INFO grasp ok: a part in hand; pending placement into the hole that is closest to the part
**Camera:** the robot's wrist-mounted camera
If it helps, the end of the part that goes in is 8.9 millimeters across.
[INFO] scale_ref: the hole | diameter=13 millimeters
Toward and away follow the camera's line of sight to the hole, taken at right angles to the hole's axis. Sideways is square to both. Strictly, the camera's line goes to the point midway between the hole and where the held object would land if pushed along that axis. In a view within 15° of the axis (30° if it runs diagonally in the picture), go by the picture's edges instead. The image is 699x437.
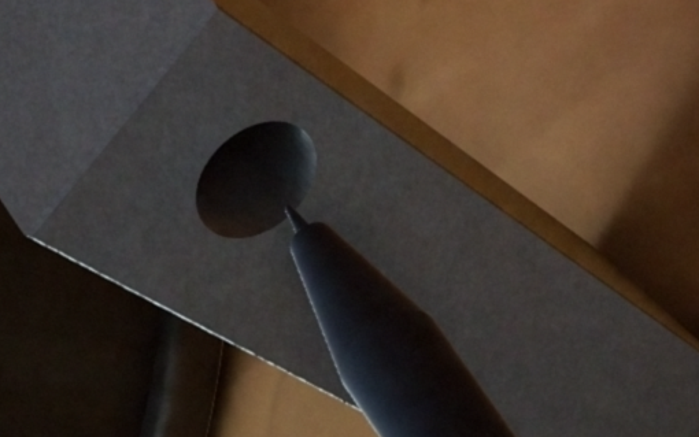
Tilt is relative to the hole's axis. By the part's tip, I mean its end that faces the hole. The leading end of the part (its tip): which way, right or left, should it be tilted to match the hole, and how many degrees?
Left, 5°
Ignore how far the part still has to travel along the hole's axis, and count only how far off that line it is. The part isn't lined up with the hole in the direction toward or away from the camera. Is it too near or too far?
Too near
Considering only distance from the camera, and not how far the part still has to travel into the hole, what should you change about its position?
Move it farther from the camera
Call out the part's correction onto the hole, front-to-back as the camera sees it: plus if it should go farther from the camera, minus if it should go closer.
+5.3 mm
